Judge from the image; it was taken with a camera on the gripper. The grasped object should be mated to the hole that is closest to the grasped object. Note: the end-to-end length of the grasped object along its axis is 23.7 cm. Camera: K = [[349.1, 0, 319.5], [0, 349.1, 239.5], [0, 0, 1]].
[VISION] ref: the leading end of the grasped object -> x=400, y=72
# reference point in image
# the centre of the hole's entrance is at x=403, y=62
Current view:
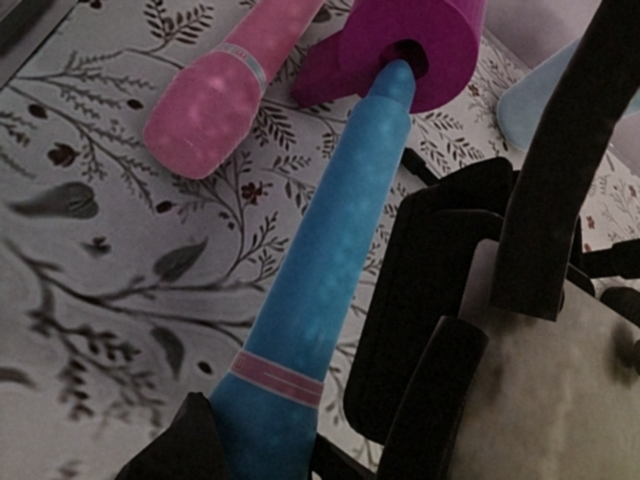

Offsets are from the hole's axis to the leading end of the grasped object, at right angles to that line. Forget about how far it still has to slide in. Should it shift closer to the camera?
Yes
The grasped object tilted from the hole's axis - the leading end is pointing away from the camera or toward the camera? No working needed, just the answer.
Toward
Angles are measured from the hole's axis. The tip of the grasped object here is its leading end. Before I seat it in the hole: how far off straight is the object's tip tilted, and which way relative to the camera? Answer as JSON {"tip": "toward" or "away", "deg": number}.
{"tip": "toward", "deg": 2}
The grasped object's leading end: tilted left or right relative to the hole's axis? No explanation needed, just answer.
Right
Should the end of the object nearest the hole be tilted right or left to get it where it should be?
left
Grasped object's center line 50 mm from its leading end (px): x=373, y=140
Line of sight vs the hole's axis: 38 deg
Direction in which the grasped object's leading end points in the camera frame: [0.36, -0.86, 0.35]
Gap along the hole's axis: 4.5 mm
